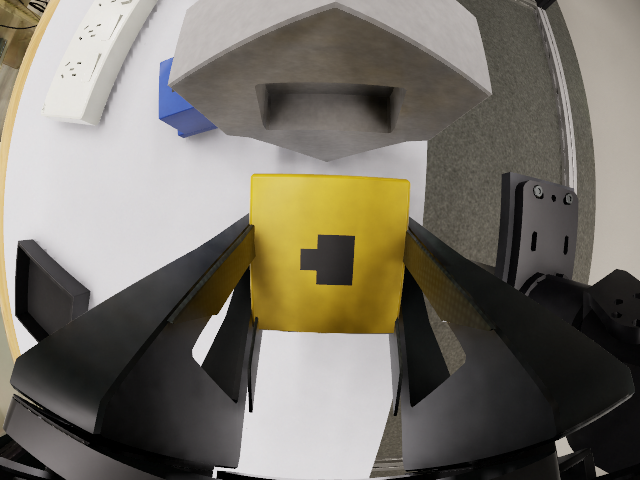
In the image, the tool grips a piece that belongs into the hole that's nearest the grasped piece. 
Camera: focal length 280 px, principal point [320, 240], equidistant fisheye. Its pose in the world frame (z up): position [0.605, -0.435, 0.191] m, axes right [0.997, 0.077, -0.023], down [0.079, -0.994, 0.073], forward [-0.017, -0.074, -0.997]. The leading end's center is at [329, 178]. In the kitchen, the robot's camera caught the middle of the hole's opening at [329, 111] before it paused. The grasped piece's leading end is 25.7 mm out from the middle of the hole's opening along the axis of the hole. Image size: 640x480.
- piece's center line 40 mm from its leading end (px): [325, 291]
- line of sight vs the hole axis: 67.8°
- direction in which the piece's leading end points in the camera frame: [0.03, -0.99, -0.16]
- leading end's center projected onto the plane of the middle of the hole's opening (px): [330, 108]
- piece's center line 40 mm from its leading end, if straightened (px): [326, 294]
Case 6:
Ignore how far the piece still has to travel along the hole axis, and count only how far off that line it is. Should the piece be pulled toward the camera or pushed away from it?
pushed
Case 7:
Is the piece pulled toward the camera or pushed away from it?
pulled
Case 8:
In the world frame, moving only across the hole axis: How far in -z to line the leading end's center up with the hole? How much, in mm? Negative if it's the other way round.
+2
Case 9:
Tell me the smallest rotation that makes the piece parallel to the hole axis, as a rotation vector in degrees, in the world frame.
[-5, 0, 1]
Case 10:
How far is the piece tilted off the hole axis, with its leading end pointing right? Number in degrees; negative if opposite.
+0.7
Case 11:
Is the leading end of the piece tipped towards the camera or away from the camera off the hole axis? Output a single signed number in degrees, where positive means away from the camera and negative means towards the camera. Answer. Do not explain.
-5.2
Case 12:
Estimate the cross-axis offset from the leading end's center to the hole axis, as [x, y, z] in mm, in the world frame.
[-0.4, 0.0, -2.3]
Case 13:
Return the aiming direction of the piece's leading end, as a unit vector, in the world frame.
[-0.04, 0.99, 0.09]
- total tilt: 5.3°
